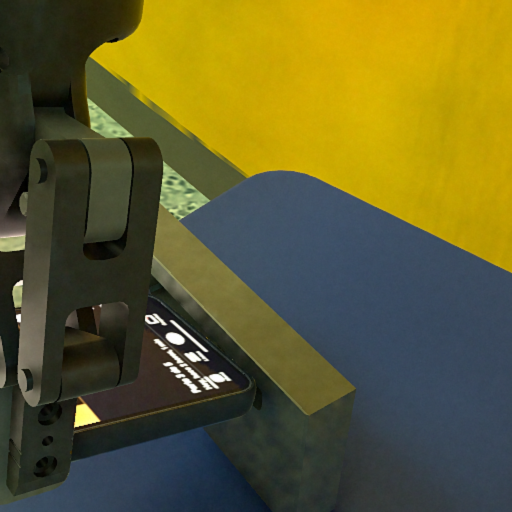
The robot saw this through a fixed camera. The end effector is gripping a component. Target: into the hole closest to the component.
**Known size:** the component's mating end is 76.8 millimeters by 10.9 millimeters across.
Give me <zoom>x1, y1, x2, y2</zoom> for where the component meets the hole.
<zoom>80, 230, 360, 510</zoom>
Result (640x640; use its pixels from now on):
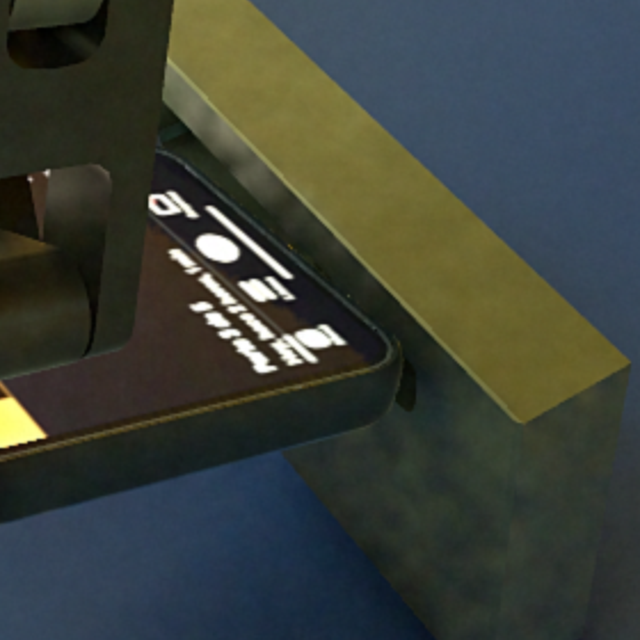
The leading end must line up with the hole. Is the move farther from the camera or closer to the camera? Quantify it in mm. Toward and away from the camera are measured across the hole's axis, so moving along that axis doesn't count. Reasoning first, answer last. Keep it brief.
Leading end at x=282, y=265, hole at x=275, y=245
Gap along the axis ≈ 2.0 mm
Pushed straight in, it lands at x=293, y=260
Its miss has a component of 9.4 px closer to the camera
Scale that way ≈ 2.41 px/mm
Offset = 9.4 / 2.41 = 3.9 mm
Answer: farther, 3.9 mm
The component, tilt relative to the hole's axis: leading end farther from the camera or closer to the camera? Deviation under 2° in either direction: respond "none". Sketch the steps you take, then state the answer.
If it were straight, the component would be seen about 67° from end-on
It's seen about 56° from end-on
Its rear end leans 67 - 56 = 11° closer to the camera, so its leading end points farther from the camera
Answer: farther
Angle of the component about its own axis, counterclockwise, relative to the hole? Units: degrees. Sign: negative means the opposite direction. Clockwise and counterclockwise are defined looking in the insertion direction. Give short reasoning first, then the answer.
Across its leading end, its midline runs from x=277, y=293 to x=288, y=238
Matched to the hole, that would run from x=274, y=290 to x=290, y=240
So it's rolled about 8° counterclockwise
Answer: 8
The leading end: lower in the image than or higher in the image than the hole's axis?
lower
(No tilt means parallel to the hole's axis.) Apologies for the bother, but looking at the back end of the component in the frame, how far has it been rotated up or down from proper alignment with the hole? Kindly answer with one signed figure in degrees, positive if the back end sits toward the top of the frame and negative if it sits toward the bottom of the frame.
+12°
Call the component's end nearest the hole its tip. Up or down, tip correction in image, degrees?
Up 12°
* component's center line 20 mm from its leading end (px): x=177, y=285
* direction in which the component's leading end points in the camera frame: [0.78, -0.09, 0.62]
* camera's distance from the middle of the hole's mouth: 30.6 cm
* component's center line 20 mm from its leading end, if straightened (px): x=175, y=316
